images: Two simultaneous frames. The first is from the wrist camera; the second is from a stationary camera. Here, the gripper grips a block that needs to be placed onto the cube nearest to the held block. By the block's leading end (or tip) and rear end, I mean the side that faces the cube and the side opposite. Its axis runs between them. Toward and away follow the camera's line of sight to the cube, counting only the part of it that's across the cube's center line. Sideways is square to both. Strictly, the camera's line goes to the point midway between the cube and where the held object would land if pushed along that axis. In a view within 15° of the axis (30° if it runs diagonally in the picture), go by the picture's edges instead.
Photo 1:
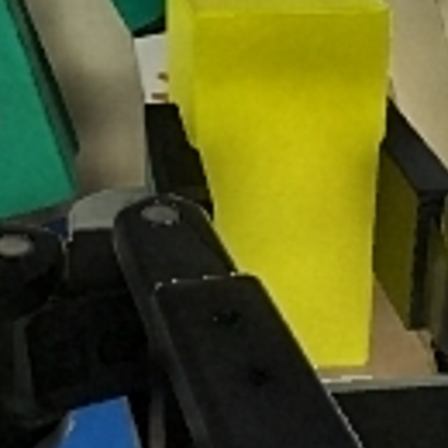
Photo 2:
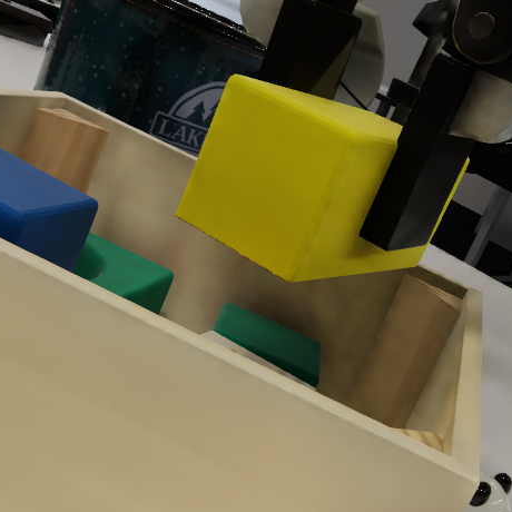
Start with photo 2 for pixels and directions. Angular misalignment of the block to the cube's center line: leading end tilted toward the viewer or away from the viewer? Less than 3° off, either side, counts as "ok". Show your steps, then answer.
Leading end at (308, 244)
20 mm back along its center line: (344, 156)
If it were straight, that would be at (346, 157)
The difference has a component of 0.3 px toward the viewer
At about 0.51 px/mm, that's 0.3 / 0.51 = 0.6 mm
Its rear end leans asin(0.6 / 20) = 2° that way, so its leading end points away from the viewer
Answer: ok
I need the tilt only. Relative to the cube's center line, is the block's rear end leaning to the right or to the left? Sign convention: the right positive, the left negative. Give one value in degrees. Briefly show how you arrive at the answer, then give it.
Leading end at (308, 244)
20 mm back along its center line: (344, 156)
If it were straight, that would be at (346, 157)
The difference has a component of 2.0 px to the left
At about 4.85 px/mm, that's 2.0 / 4.85 = 0.4 mm
Its rear end leans asin(0.4 / 20) = 1° that way, so its leading end points to the right
Answer: -1
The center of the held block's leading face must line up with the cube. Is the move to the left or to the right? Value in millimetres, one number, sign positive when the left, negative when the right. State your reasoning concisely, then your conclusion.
Leading end at (308, 244), cube at (238, 371)
Gap along the axis ≈ 32.0 mm
Pushed straight on, it lands at (251, 372)
Its miss has a component of 12.4 px to the right
Scale that way ≈ 4.53 px/mm
Offset = 12.4 / 4.53 = 2.7 mm
Answer: 2.7
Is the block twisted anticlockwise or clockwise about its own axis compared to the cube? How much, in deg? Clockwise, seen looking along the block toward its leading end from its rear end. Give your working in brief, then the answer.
Across its leading end, its midline runs from (256, 214) to (363, 275)
Matched to the cube, that would run from (250, 215) to (368, 274)
So it's rolled about 9° clockwise
Answer: Clockwise, 9°
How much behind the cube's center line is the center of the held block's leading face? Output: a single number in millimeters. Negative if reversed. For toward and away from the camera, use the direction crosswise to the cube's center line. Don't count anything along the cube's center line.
2.5
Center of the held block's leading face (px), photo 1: (250, 130)
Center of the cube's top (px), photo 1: (217, 93)
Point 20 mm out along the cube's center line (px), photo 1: (232, 126)
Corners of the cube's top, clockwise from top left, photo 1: (131, 36), (280, 7), (301, 147), (157, 175)
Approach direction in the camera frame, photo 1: [-0.04, -0.30, 0.95]
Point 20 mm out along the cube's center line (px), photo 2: (273, 291)
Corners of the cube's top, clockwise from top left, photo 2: (145, 351), (211, 328), (321, 389), (271, 424)
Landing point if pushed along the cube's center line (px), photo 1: (224, 77)
